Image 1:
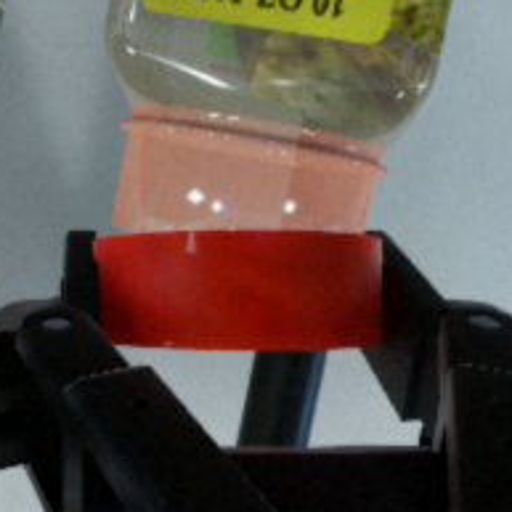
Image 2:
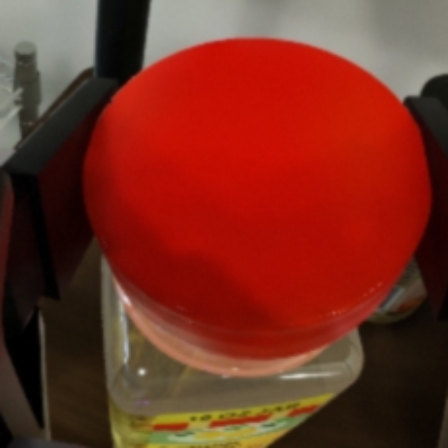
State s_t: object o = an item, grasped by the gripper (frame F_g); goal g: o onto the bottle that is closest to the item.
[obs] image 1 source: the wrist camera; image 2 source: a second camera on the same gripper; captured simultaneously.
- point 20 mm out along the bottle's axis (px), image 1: (229, 254)
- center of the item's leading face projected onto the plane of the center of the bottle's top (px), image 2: (237, 261)
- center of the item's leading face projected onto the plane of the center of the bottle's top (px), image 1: (250, 154)

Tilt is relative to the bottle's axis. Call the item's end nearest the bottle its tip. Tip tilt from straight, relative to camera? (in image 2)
11° away from the camera.
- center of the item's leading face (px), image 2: (255, 214)

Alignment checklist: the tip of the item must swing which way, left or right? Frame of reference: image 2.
left
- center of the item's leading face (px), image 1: (232, 241)
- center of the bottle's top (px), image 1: (249, 154)
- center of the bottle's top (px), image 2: (238, 258)
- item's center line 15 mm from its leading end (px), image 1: (233, 318)
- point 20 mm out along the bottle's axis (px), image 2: (259, 202)

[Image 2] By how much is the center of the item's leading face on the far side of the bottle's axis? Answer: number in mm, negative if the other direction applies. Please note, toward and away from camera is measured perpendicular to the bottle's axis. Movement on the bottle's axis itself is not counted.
-0.7

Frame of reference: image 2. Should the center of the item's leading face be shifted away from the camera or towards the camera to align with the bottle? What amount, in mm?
0.7 mm away
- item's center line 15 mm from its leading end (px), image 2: (258, 170)
